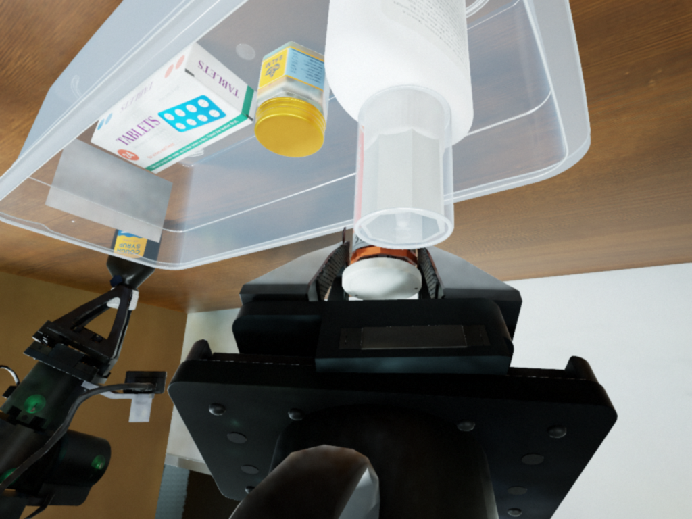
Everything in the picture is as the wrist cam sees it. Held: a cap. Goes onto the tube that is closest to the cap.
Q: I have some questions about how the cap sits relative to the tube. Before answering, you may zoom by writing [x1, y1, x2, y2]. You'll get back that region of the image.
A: [320, 220, 460, 360]
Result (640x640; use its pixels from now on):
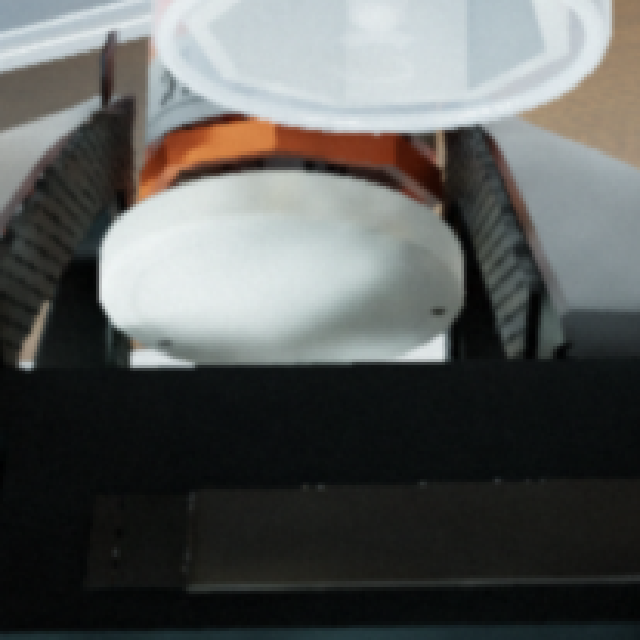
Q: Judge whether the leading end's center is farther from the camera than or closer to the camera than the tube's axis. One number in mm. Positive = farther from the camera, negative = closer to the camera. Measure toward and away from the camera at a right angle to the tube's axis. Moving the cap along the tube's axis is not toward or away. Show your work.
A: Leading end at [280, 257], tube at [288, 202]
Gap along the axis ≈ 4.8 mm
Pushed straight on, it lands at [281, 210]
Its miss has a component of 7.5 px farther from the camera
Scale that way ≈ 3.34 px/mm
Offset = 7.5 / 3.34 = 2.2 mm
=> +2.2
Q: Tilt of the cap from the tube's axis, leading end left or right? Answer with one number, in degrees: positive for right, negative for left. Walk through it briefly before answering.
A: Leading end at [280, 257]
10 mm back along its center line: [279, 354]
If it were straight, that would be at [277, 360]
The difference has a component of 2.2 px right
At about 10.82 px/mm, that's 2.2 / 10.82 = 0.2 mm
Its back end leans asin(0.2 / 10) = 1° that way, so its leading end points left
=> -1
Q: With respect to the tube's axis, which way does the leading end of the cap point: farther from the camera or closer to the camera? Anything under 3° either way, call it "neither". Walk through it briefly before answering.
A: If it were straight, the cap would be seen about 73° from end-on
It's seen about 63° from end-on
Its back end leans 73 - 63 = 10° closer to the camera, so its leading end points farther from the camera
=> Farther
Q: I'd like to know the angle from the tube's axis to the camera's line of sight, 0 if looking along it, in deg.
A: 71
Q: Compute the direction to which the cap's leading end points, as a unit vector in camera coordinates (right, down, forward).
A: [0.05, -0.87, 0.49]
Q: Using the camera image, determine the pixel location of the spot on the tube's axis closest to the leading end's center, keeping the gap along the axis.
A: [286, 251]
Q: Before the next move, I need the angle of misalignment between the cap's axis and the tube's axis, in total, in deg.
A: 10
